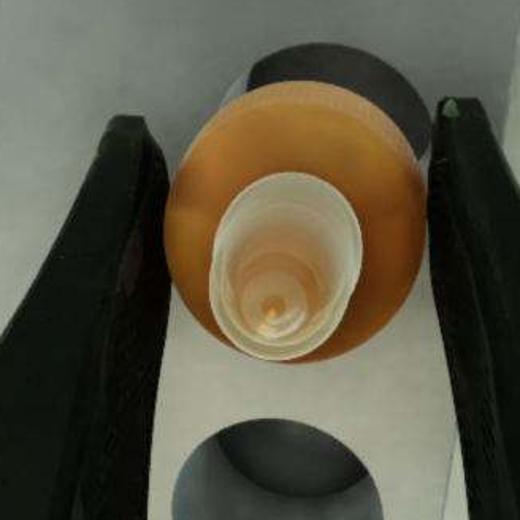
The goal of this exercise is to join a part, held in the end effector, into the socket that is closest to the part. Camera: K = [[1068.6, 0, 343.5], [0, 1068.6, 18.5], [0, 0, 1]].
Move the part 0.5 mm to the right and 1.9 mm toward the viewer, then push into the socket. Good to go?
No. Swing the part's back end 13° away from the viewer, pivoting on its leading end. Then make that move, and guide it straight in.
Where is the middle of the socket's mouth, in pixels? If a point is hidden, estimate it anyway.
x=323, y=155
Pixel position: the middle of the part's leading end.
x=300, y=205
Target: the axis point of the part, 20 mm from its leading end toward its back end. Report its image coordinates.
x=290, y=230
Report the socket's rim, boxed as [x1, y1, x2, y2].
[211, 43, 437, 262]
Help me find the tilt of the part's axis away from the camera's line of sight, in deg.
8
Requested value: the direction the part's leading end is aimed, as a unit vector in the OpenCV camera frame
[0.02, 0.04, 1.00]
